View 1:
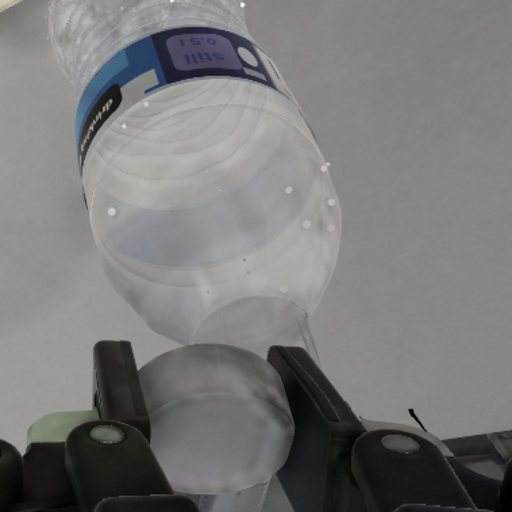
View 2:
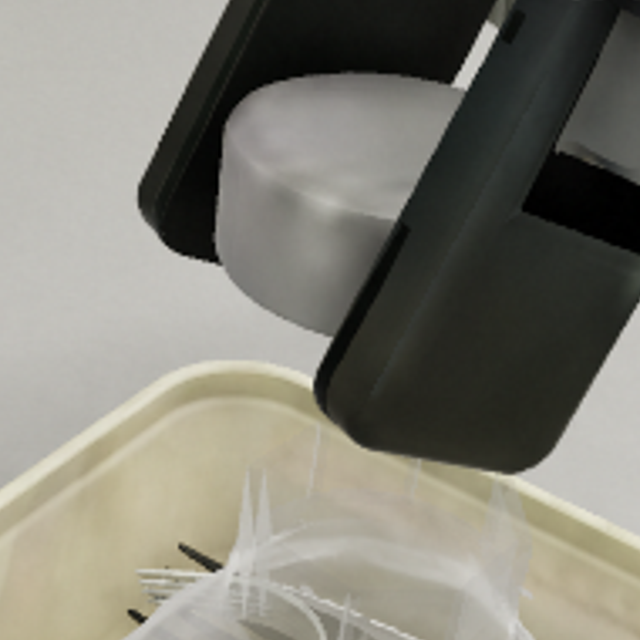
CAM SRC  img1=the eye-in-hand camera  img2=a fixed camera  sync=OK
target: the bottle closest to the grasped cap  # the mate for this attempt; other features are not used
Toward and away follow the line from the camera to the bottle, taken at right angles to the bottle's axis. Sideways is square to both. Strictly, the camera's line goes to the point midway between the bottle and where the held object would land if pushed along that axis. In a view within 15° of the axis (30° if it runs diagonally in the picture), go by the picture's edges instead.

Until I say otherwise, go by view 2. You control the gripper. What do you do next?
Tilt the grasped cap's rear end 3 degrees toward the camera, pivoting on its leading end. Shift the grasped cap 3.9 mm right and 16.9 mm toward the camera. Then slide it straight on.
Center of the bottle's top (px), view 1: (263, 369)
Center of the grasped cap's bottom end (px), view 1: (202, 395)
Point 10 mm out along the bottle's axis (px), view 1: (276, 408)
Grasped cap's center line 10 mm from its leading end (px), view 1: (210, 438)
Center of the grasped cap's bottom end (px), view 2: (388, 265)
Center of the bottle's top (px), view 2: (390, 505)
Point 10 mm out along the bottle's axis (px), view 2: (409, 408)
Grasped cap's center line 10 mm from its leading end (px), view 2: (403, 160)
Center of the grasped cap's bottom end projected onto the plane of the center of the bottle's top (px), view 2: (368, 379)
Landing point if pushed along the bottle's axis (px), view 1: (190, 347)
